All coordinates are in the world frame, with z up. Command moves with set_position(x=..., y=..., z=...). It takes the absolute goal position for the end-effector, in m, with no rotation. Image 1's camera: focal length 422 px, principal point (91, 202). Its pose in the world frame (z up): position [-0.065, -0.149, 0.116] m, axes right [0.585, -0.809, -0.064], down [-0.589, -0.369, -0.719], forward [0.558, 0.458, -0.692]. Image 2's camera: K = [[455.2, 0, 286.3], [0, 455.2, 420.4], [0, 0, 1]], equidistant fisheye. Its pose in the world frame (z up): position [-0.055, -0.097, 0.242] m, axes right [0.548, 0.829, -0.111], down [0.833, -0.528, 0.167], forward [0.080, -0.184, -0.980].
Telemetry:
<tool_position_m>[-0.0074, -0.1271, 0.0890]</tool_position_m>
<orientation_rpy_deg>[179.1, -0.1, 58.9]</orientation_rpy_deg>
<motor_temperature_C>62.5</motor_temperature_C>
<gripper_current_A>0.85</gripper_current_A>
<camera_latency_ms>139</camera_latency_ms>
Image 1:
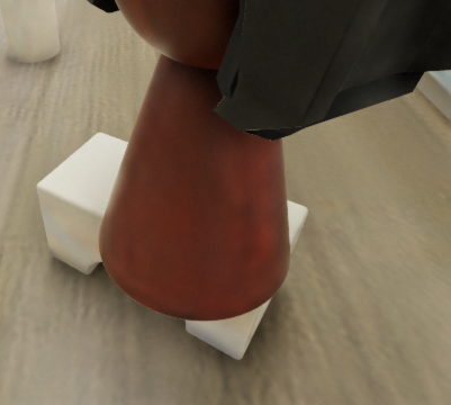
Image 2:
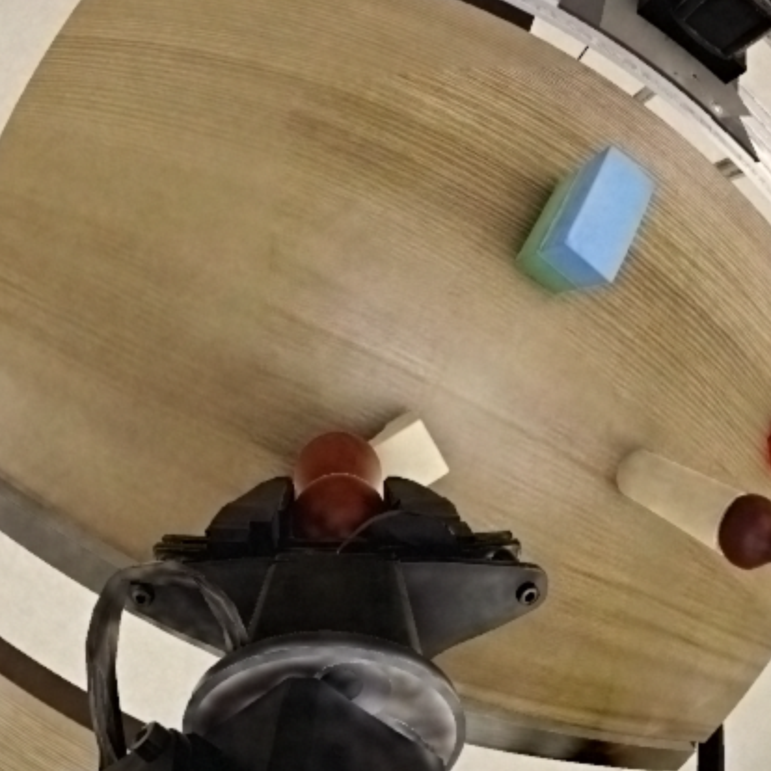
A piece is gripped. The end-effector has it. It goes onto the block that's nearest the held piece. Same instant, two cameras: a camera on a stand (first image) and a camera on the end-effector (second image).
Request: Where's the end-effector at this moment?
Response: [-0.0074, -0.1271, 0.0890]

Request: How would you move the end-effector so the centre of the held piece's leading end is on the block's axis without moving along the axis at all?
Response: set_position(x=0.0060, y=-0.1139, z=0.0890)

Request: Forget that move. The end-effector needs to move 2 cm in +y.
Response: set_position(x=-0.0074, y=-0.1071, z=0.0890)
